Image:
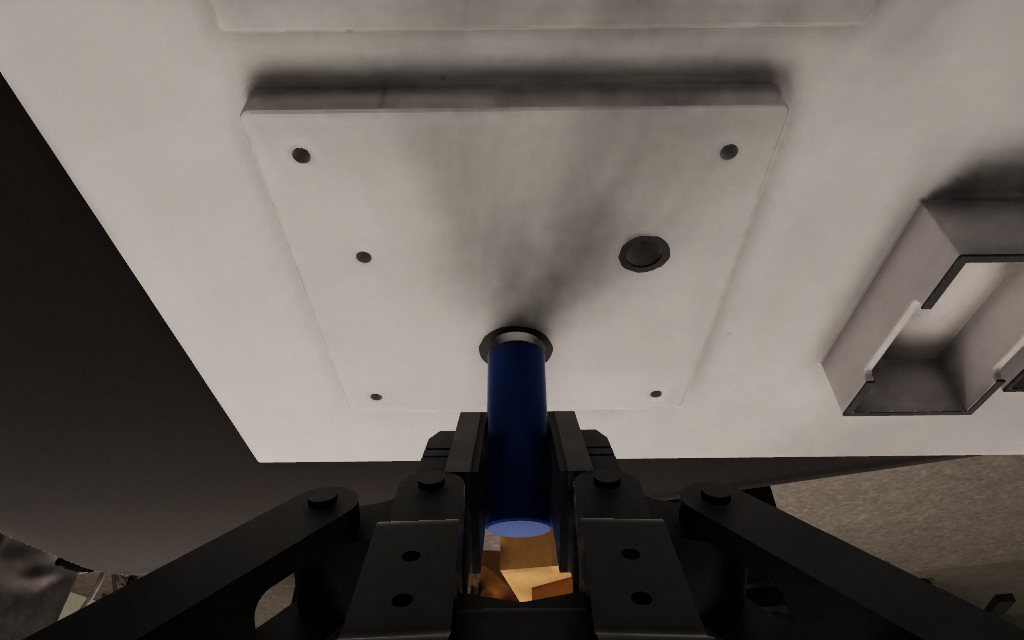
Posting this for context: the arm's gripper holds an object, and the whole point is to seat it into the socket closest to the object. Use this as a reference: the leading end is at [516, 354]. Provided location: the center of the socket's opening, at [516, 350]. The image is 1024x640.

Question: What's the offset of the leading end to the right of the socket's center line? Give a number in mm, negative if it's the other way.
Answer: 0.0
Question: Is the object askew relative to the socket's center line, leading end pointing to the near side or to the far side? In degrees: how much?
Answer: near side, 8 deg
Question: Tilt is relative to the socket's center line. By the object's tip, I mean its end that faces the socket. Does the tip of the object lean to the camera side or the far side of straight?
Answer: It leans to the camera side, by 8°.
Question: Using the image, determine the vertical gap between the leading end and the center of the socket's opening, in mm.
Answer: 3.7 mm
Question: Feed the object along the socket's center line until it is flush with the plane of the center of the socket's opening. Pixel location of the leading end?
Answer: [516, 343]
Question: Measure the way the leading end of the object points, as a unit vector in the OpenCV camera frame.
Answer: [-0.01, -0.83, 0.55]
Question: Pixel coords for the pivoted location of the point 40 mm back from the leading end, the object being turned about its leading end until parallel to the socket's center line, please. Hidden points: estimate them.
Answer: [518, 484]
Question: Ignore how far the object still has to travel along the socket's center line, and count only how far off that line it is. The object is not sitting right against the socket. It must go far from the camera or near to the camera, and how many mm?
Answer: Far from the camera, by 3.1 mm.
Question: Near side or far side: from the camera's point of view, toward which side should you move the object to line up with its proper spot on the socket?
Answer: Far side
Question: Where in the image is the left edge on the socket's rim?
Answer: [486, 350]
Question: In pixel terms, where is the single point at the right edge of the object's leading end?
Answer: [544, 353]
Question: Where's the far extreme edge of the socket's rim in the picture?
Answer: [516, 368]
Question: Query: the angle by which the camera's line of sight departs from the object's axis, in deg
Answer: 60 deg
